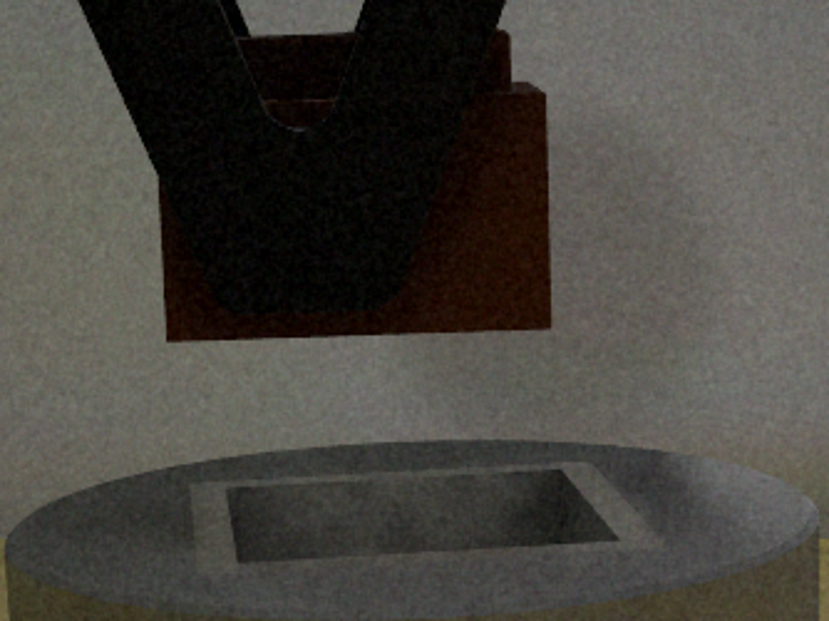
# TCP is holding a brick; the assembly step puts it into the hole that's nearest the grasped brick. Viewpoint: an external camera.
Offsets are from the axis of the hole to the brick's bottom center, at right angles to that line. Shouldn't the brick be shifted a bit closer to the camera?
No
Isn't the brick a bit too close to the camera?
Yes
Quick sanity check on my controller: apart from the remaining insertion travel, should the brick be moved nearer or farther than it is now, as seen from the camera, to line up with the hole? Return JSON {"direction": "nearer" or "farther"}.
{"direction": "farther"}
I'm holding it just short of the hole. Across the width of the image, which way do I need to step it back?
To the right.
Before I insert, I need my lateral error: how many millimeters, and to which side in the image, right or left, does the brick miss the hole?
3.7 mm, left
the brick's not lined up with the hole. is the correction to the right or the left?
to the right
